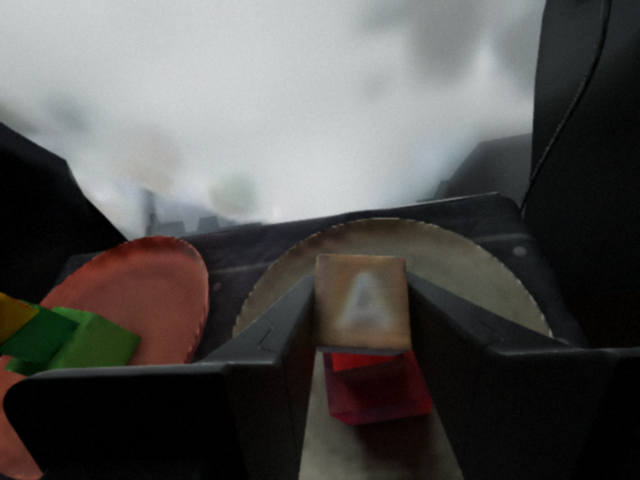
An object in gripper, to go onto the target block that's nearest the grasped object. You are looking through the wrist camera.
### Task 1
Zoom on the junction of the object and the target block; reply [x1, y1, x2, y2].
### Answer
[290, 220, 450, 380]
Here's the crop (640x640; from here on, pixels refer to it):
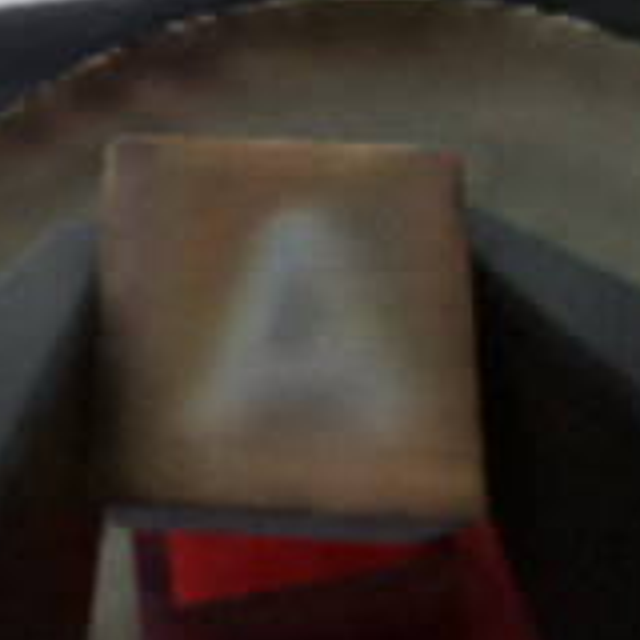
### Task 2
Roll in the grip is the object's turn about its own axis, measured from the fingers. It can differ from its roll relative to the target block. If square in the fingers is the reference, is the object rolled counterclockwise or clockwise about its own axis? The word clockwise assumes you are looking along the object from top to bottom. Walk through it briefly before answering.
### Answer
Across its bottom, its midline runs from (117, 373) to (411, 387)
Square in the fingers, that would run from (117, 387) to (409, 374)
So it's rolled about 5° clockwise
So: Clockwise
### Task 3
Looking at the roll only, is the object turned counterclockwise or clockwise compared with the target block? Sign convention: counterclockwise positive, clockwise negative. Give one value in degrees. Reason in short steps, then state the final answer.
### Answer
Across its bottom, its midline runs from (117, 373) to (411, 387)
Matched to the target block, that would run from (118, 403) to (406, 357)
So it's rolled about 12° clockwise
So: -12
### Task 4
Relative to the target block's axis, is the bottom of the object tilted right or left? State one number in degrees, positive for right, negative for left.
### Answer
-7
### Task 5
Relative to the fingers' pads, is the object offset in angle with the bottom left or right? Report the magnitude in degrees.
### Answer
0°
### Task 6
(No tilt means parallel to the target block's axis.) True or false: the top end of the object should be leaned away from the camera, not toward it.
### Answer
True
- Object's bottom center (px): (263, 380)
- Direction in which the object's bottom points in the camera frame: [0.06, 0.42, 0.91]
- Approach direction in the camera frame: [0.25, 0.60, 0.76]
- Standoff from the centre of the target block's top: 16.9 mm
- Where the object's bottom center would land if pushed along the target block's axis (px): (287, 441)
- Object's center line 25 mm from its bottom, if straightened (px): (215, 260)
